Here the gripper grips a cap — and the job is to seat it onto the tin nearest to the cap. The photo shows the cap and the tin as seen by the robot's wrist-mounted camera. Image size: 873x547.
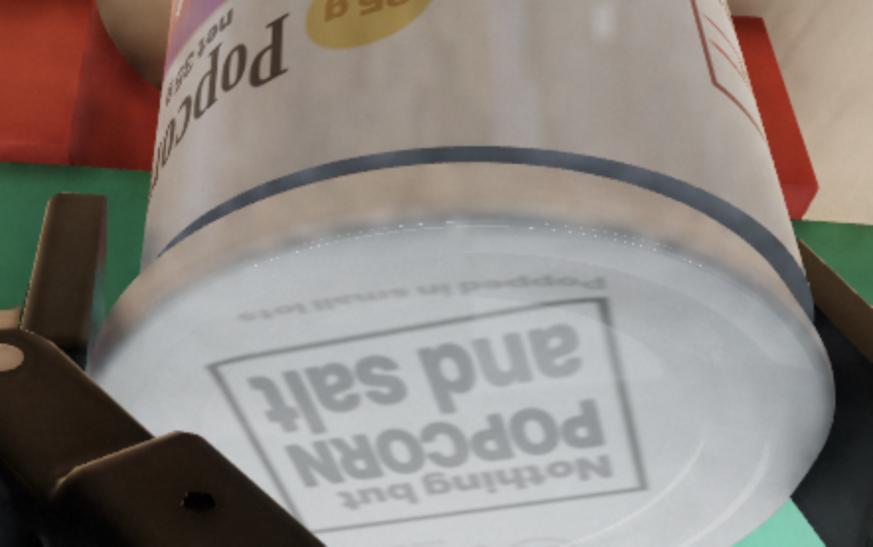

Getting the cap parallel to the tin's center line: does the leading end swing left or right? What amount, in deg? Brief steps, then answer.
Leading end at [431, 400]
10 mm back along its center line: [443, 481]
If it were straight, that would be at [436, 485]
The difference has a component of 6.7 px right
At about 9.61 px/mm, that's 6.7 / 9.61 = 0.7 mm
Its back end leans asin(0.7 / 10) = 4° that way, so its leading end points left
Answer: right, 4 degrees

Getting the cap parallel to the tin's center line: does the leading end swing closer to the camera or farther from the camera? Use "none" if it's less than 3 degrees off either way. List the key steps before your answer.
If it were straight, the cap would be seen about 62° from end-on
It's seen about 57° from end-on
Its back end leans 62 - 57 = 5° closer to the camera, so its leading end points farther from the camera
Answer: closer

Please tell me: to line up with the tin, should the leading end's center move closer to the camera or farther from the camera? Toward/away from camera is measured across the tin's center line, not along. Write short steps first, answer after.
Leading end at [431, 400], tin at [455, 349]
Gap along the axis ≈ 6.0 mm
Pushed straight on, it lands at [428, 354]
Its miss has a component of 3.8 px farther from the camera
Scale that way ≈ 4.48 px/mm
Offset = 3.8 / 4.48 = 0.8 mm
Answer: closer

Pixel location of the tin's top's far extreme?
[463, 492]

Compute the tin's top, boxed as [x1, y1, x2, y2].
[135, 144, 813, 492]

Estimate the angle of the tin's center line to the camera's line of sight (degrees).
60 degrees

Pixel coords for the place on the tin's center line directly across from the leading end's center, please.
[459, 396]
